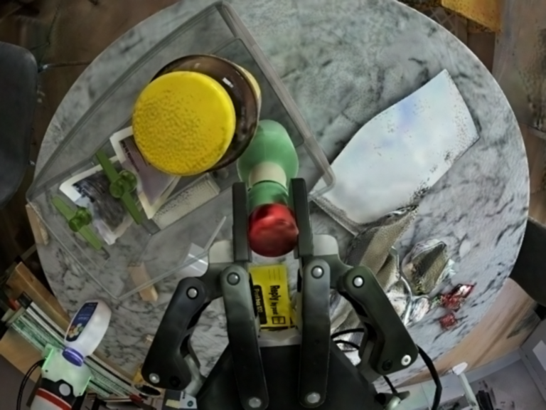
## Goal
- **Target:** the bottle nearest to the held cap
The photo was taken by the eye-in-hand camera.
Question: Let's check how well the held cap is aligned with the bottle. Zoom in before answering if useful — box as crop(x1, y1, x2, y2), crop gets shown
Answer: crop(230, 150, 330, 250)
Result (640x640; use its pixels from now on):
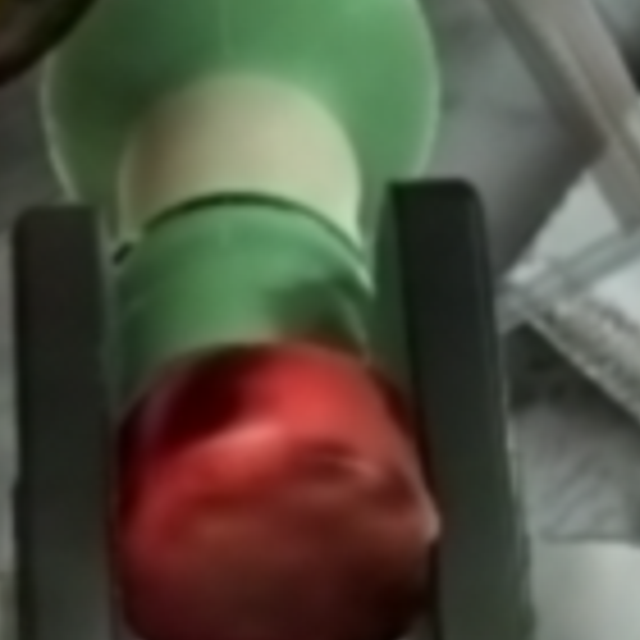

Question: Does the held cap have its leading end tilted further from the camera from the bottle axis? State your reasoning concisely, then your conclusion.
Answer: Leading end at (267, 463)
10 mm back along its center line: (273, 556)
If it were straight, that would be at (271, 536)
The difference has a component of 21.2 px further from the camera
At about 11.72 px/mm, that's 21.2 / 11.72 = 1.8 mm
Its tail end leans asin(1.8 / 10) = 10° that way, so its leading end points nearer to the camera
Answer: No

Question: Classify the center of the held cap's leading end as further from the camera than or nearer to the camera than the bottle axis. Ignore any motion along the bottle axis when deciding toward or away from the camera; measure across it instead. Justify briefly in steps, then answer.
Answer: Leading end at (267, 463), bottle at (241, 465)
Gap along the axis ≈ 2.8 mm
Pushed straight on, it lands at (266, 445)
Its miss has a component of 19.2 px nearer to the camera
Scale that way ≈ 11.14 px/mm
Offset = 19.2 / 11.14 = 1.7 mm
Answer: Nearer

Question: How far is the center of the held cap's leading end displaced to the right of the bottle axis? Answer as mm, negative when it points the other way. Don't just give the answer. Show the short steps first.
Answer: Leading end at (267, 463), bottle at (241, 465)
Gap along the axis ≈ 2.8 mm
Pushed straight on, it lands at (266, 445)
Its miss has a component of 25.9 px to the right
Scale that way ≈ 12.95 px/mm
Offset = 25.9 / 12.95 = 2.0 mm
Answer: 2.0

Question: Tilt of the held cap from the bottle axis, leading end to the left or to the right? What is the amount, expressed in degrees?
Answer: 1 degree left

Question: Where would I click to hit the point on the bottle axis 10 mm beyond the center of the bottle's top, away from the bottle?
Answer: (243, 536)

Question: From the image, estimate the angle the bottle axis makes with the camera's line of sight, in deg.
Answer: 31

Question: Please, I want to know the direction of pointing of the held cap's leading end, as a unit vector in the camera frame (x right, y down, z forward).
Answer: [-0.04, -0.61, 0.79]

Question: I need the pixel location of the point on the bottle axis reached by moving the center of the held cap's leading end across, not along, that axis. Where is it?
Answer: (242, 484)
